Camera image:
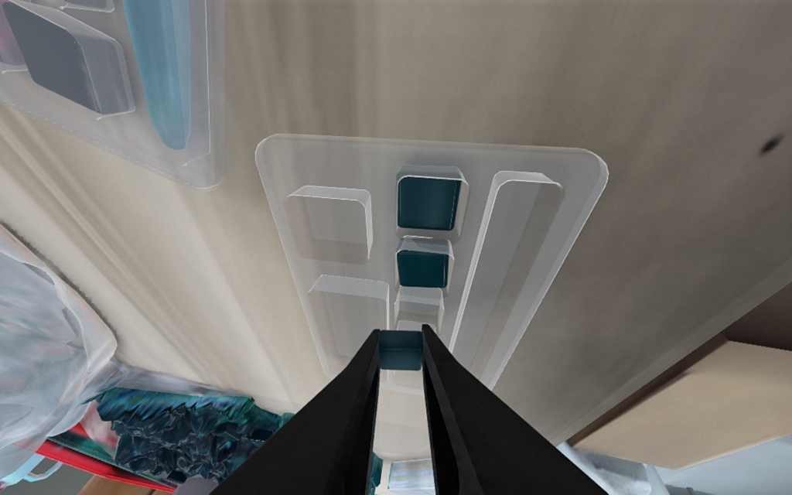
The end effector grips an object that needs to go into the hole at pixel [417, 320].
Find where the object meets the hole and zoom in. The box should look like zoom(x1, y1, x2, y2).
zoom(330, 250, 480, 400)
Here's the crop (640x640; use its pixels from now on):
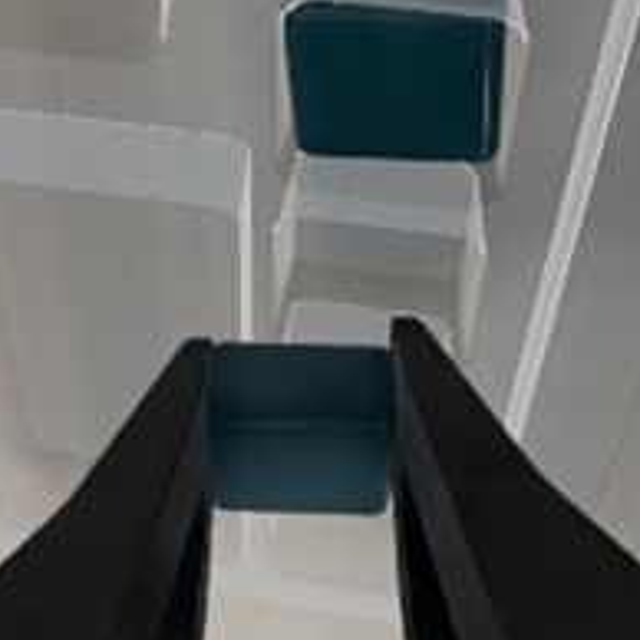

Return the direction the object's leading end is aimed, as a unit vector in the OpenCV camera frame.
[0.03, -0.60, 0.80]

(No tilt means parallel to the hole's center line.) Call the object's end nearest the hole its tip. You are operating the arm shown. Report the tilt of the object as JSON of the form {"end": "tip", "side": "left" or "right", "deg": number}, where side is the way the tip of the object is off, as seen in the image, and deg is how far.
{"end": "tip", "side": "left", "deg": 6.6}

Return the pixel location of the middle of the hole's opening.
[372, 301]

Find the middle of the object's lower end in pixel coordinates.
[301, 387]

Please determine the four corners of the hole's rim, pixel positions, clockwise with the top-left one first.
[272, 215], [492, 243], [463, 378], [269, 351]

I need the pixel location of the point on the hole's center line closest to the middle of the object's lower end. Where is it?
[370, 330]

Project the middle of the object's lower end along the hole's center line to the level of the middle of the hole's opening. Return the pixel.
[305, 359]

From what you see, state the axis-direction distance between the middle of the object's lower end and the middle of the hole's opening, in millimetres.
4 mm

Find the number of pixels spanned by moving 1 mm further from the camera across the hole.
5.9

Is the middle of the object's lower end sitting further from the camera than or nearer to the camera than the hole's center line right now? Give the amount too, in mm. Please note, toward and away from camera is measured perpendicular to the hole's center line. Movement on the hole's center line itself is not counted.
Further, 12 mm

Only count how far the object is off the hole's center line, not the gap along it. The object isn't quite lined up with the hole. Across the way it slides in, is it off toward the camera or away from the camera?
away

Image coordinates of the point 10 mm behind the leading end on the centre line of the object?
[299, 474]
